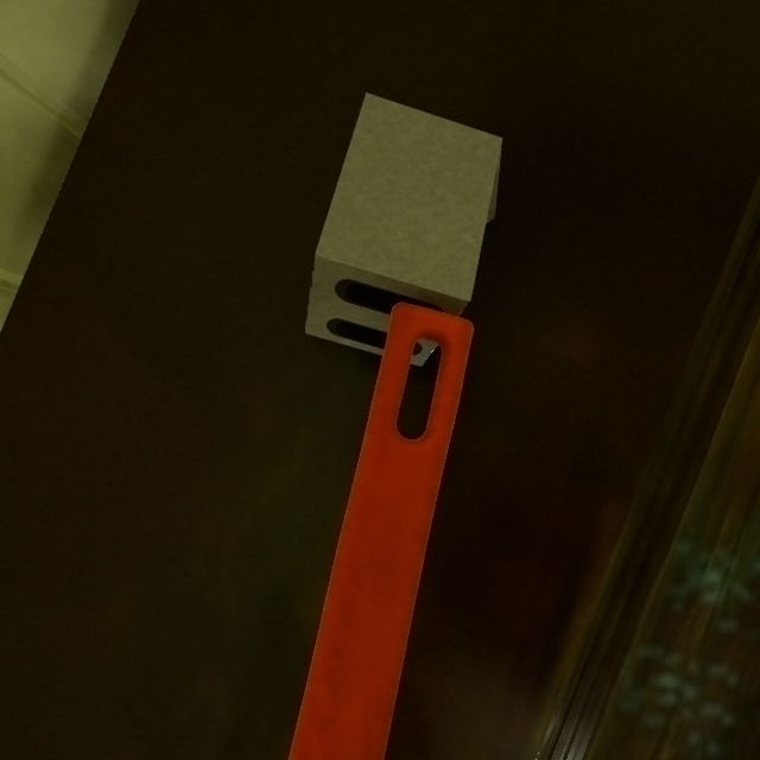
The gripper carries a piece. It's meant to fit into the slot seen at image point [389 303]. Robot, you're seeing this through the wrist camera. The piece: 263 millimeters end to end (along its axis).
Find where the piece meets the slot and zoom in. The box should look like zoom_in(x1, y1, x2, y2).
zoom_in(250, 180, 650, 580)
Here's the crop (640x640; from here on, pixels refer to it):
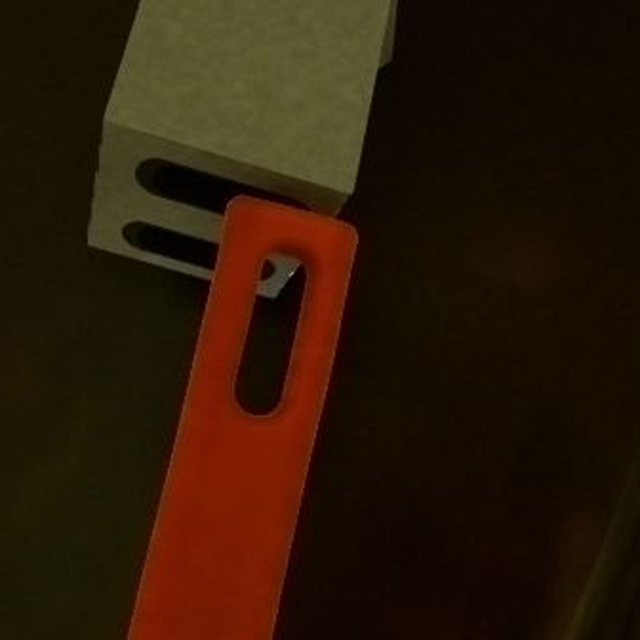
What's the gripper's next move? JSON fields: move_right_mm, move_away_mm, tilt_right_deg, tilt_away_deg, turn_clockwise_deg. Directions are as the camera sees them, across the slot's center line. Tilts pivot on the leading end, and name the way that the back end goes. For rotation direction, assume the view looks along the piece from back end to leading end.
{"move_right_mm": -11.9, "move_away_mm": 8.1, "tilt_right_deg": -1, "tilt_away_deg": -7, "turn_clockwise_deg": 0}
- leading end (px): (295, 209)
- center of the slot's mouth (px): (223, 197)
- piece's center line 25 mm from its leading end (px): (262, 361)
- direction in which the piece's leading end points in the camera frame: [0.22, -0.95, 0.23]
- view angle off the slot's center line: 62°
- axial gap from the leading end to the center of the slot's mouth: 3.6 mm
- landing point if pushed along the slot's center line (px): (299, 189)
